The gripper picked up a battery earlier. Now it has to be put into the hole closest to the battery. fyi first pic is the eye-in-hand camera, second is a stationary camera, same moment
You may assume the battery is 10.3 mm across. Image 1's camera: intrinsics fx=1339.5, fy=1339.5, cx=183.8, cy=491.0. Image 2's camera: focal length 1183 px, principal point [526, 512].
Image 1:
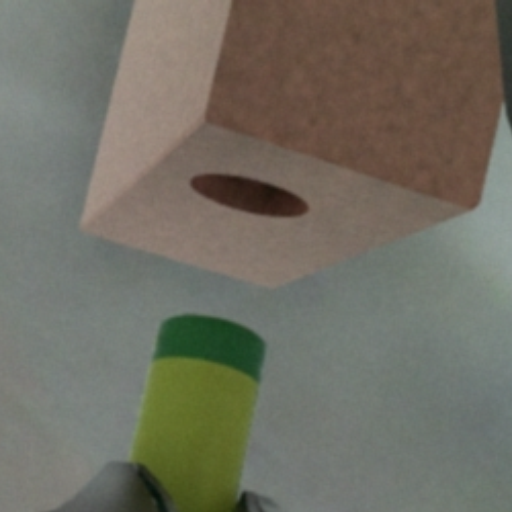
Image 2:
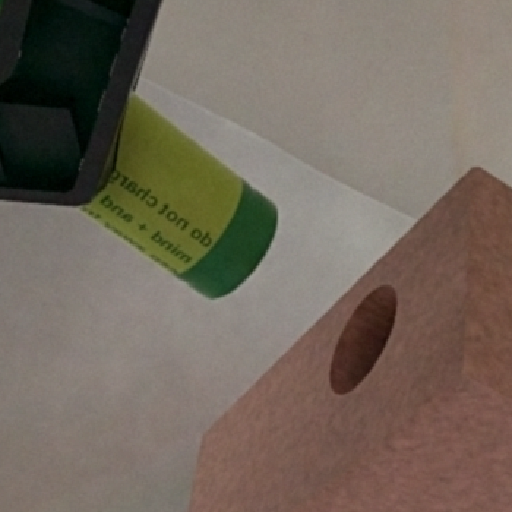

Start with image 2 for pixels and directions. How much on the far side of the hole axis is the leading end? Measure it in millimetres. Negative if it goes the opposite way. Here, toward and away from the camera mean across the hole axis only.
-1

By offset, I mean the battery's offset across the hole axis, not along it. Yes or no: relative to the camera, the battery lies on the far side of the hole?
No

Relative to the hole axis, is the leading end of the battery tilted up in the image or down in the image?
Down

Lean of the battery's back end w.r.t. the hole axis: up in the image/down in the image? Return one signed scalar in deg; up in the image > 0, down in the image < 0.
8

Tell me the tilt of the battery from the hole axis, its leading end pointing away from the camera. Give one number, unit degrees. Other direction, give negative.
6

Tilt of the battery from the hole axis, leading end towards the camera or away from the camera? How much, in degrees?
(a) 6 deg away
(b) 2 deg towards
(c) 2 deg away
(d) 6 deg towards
a
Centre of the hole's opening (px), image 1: [249, 196]
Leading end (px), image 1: [215, 323]
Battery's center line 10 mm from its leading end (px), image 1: [193, 426]
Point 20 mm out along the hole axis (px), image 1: [199, 403]
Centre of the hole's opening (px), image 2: [362, 339]
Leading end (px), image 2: [252, 260]
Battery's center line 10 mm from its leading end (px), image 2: [157, 190]
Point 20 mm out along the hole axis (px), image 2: [165, 236]
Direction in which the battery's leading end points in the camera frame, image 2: [0.64, 0.45, 0.62]
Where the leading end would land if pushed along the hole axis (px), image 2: [372, 324]
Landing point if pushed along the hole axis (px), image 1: [247, 190]
